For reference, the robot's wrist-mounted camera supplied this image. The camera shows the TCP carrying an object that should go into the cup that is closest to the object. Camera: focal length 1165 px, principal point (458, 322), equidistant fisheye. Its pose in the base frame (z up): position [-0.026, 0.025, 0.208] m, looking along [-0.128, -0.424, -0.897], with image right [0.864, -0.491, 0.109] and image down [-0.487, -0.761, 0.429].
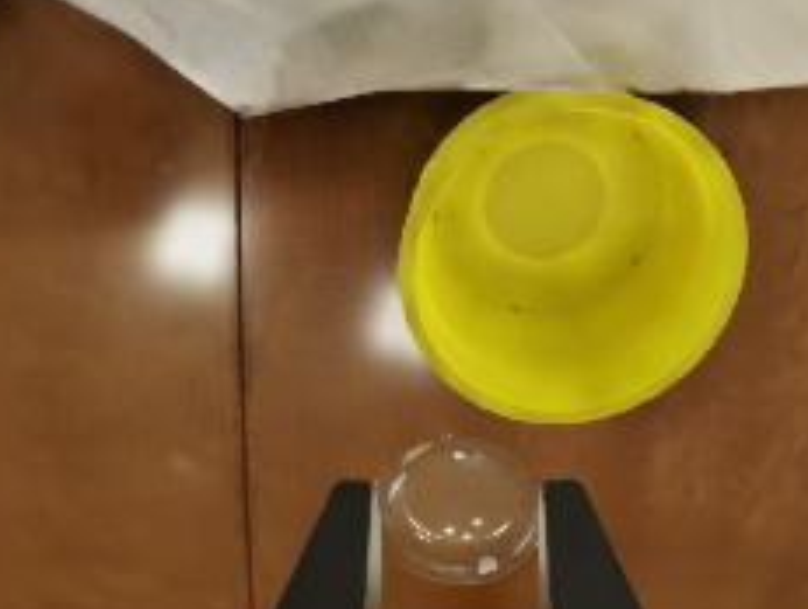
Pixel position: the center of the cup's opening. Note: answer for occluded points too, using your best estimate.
(579, 269)

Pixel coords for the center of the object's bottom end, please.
(458, 497)

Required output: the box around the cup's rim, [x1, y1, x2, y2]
[414, 111, 735, 412]

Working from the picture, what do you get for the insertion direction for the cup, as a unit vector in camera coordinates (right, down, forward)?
[-0.11, -0.43, 0.90]

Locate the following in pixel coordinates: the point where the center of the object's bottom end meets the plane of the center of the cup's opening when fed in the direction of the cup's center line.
(413, 265)

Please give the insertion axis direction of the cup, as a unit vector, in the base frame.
[0.00, 0.00, -1.00]

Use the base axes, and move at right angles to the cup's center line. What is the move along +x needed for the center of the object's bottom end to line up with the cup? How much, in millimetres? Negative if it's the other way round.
22.8

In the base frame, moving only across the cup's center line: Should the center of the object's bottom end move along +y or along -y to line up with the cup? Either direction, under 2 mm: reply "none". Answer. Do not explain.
-y

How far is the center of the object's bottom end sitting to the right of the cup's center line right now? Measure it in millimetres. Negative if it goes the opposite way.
-25.2

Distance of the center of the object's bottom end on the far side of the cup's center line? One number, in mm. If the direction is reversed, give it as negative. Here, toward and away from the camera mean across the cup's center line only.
-10.7

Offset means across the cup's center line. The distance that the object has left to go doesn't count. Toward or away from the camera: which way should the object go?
Away from the camera

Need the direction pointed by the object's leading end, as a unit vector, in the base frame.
[0.05, -0.03, -1.00]

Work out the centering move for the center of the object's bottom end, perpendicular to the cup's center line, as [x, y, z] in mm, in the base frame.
[22.8, -15.1, 0.0]

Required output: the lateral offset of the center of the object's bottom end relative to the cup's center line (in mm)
27.4
